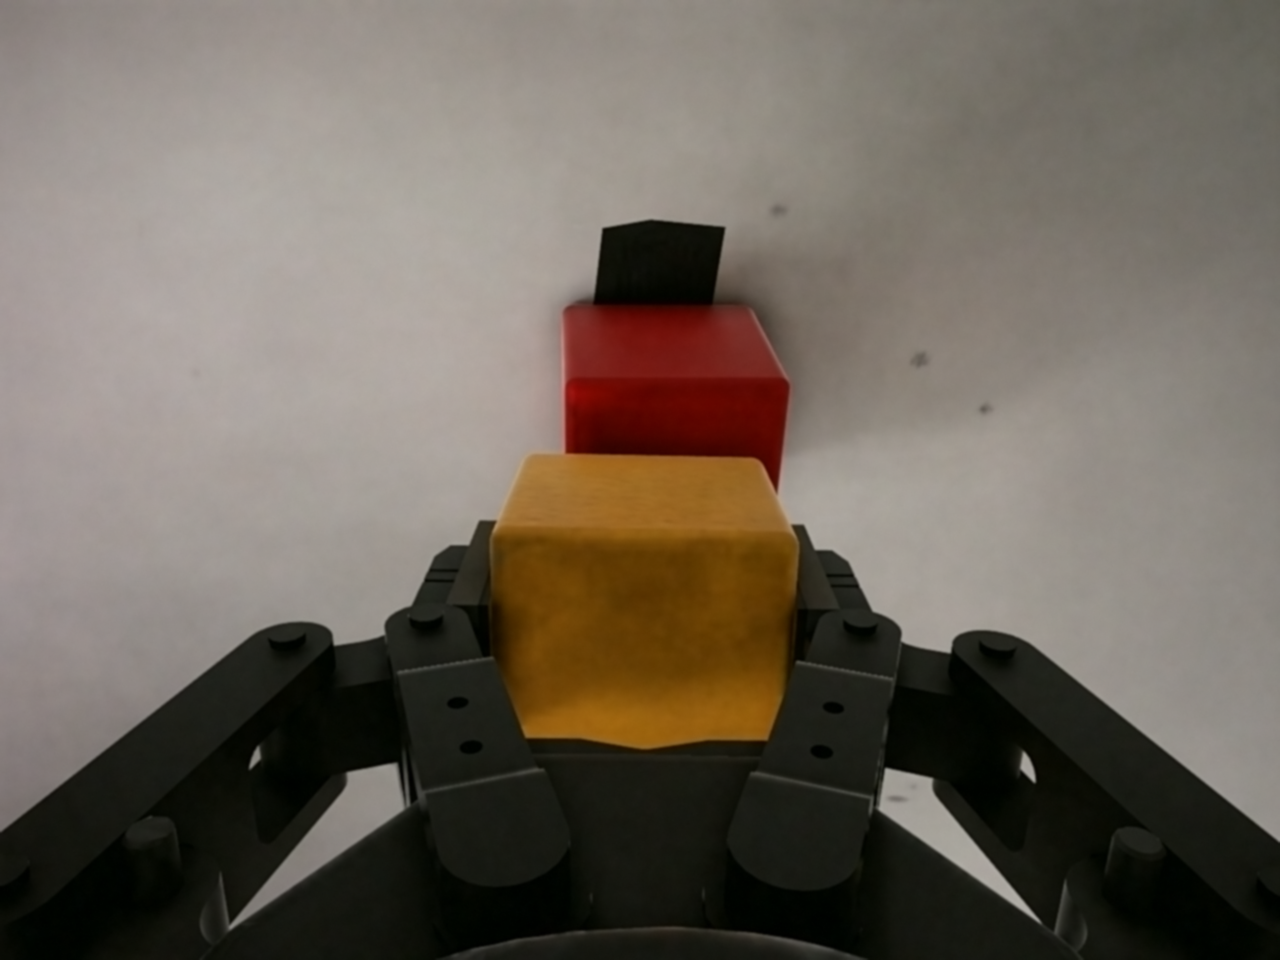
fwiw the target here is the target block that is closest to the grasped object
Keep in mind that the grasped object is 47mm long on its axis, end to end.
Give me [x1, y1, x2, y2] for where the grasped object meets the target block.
[350, 330, 910, 890]
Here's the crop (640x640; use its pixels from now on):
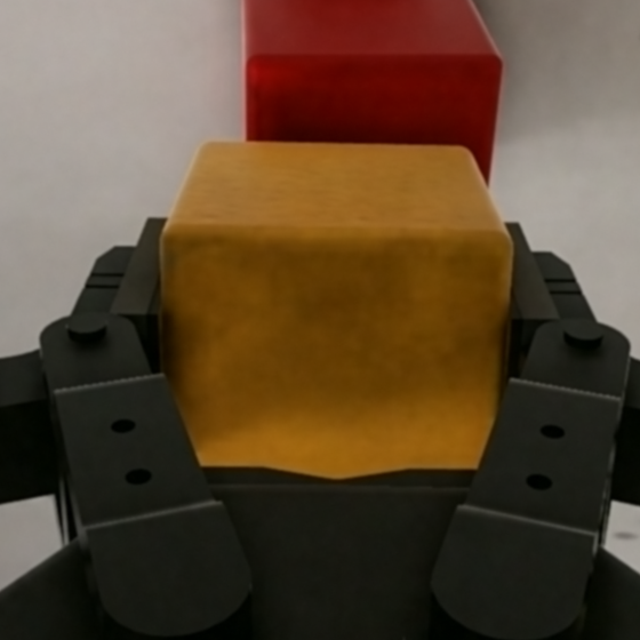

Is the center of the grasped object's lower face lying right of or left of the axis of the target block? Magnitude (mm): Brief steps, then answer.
Leading end at (331, 269), target block at (370, 176)
Gap along the axis ≈ 17.2 mm
Pushed straight on, it lands at (324, 217)
Its miss has a component of 53.0 px left
Scale that way ≈ 5.29 px/mm
Offset = 53.0 / 5.29 = 10.0 mm
Final answer: left, 10.0 mm

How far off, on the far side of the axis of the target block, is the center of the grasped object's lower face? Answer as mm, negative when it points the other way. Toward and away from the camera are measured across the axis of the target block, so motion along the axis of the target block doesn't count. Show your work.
Leading end at (331, 269), target block at (370, 176)
Gap along the axis ≈ 17.2 mm
Pushed straight on, it lands at (324, 217)
Its miss has a component of 32.4 px away from the camera
Scale that way ≈ 4.51 px/mm
Offset = 32.4 / 4.51 = 7.2 mm
Final answer: 7.2

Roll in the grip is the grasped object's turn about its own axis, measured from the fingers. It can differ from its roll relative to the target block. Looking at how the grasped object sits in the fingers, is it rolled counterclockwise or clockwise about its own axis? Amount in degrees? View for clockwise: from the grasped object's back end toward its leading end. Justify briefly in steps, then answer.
Across its leading end, its midline runs from (200, 266) to (463, 271)
Square in the fingers, that would run from (200, 267) to (463, 270)
So it's rolled about 0°
Final answer: 0 degrees

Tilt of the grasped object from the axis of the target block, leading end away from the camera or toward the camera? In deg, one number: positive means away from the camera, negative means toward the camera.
14

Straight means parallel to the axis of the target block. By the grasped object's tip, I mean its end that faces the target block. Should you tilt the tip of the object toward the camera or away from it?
toward

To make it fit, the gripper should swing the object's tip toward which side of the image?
Left

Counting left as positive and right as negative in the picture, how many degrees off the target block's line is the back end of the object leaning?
2°

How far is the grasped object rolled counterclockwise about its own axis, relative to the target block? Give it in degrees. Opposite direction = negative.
0
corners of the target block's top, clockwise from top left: (246, 61), (505, 60), (479, 276), (247, 281)
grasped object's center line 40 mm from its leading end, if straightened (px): (354, 425)
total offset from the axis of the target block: 12.3 mm
